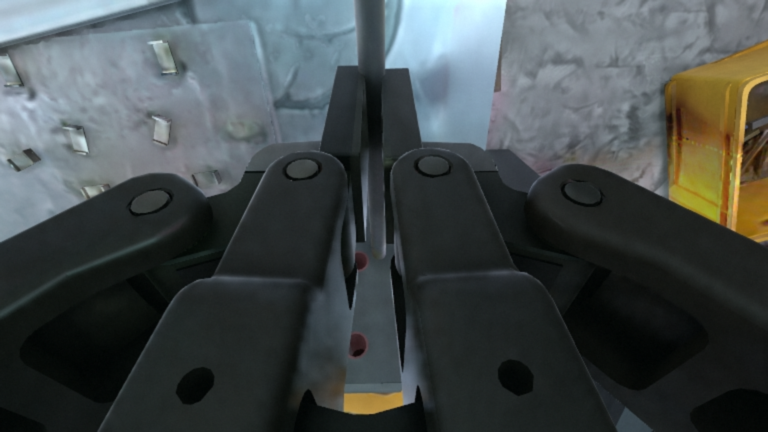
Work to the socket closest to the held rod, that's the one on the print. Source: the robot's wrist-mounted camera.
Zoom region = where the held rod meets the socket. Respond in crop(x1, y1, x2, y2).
crop(320, 190, 420, 290)
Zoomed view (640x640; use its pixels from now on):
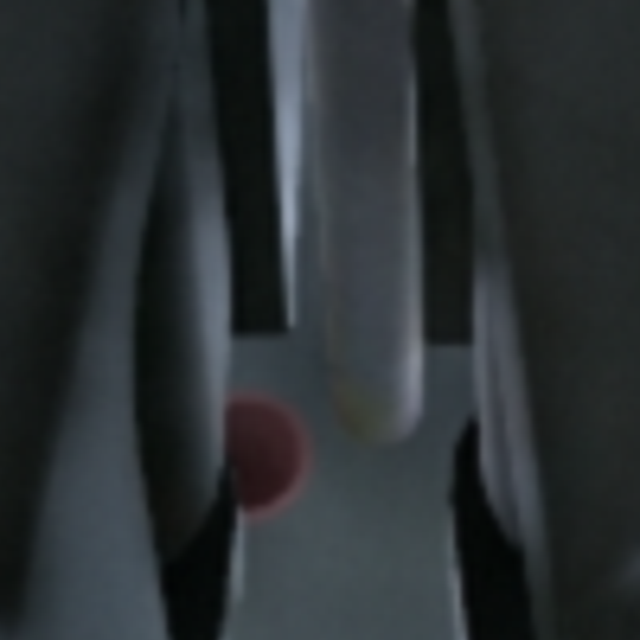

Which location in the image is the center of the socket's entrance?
(242, 455)

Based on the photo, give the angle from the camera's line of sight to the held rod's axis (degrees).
28

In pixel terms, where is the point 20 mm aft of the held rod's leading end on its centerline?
(371, 258)

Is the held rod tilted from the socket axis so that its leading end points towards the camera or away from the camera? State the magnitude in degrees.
1° towards

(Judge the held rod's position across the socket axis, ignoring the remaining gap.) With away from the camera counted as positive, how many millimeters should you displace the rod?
-2 mm

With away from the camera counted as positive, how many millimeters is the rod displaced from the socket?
2 mm

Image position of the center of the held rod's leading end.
(377, 409)

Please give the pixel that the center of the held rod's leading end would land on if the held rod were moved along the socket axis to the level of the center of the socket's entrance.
(377, 413)

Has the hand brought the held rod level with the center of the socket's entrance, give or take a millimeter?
Yes

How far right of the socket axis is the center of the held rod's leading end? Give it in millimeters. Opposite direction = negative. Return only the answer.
10

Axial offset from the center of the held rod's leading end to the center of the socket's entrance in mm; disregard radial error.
1 mm
